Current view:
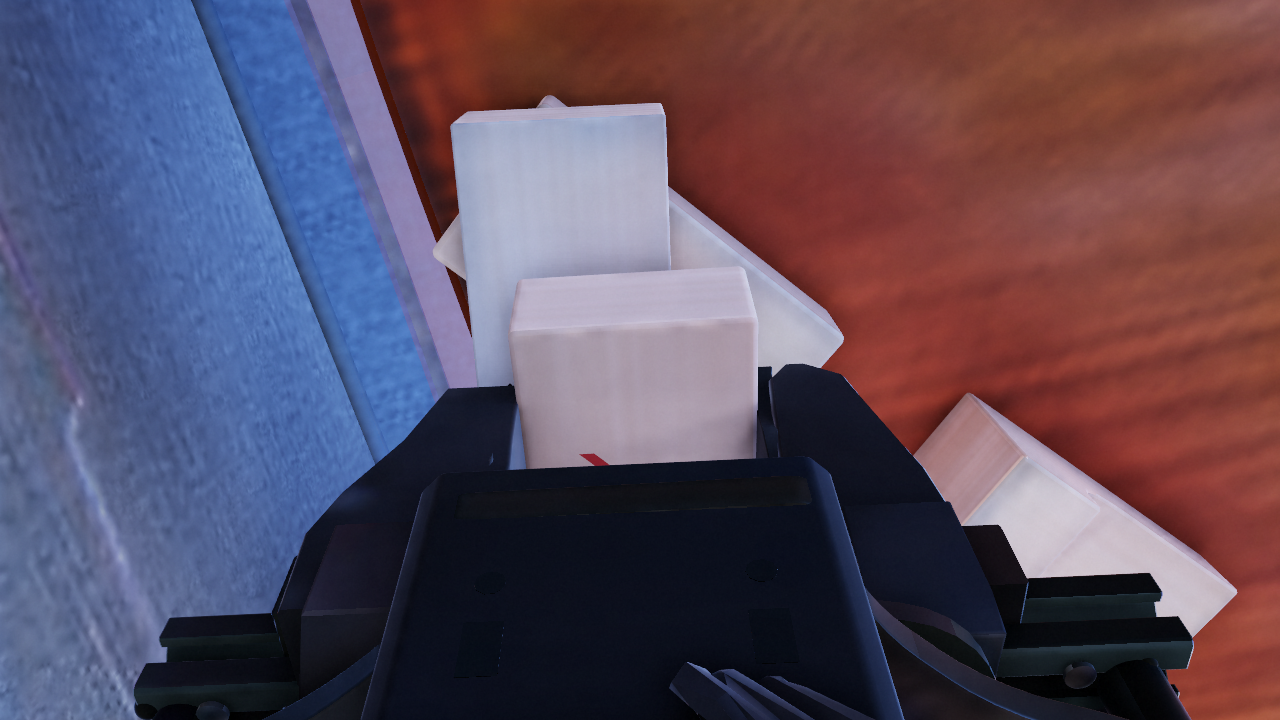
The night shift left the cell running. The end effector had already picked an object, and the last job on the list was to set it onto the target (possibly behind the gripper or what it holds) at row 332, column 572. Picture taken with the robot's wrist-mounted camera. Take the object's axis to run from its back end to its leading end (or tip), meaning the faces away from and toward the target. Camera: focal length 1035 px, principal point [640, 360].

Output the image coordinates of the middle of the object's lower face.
[642, 461]
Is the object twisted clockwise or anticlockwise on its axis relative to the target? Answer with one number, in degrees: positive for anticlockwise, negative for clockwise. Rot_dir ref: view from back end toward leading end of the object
1
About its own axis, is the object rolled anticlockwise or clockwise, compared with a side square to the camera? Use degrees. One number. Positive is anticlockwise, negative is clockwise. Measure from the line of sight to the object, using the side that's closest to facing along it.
1
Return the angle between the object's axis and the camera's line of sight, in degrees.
36
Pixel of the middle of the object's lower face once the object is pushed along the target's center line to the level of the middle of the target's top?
[641, 439]
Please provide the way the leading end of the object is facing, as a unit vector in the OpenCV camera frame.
[-0.02, -0.51, 0.86]
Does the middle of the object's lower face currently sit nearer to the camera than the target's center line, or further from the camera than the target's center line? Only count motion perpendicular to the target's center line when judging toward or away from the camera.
Further
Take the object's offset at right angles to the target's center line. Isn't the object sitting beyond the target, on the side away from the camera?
Yes
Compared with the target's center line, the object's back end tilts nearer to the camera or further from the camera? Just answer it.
Further
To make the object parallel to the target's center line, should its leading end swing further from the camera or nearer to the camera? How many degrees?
11° further
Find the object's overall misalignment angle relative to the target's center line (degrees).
11
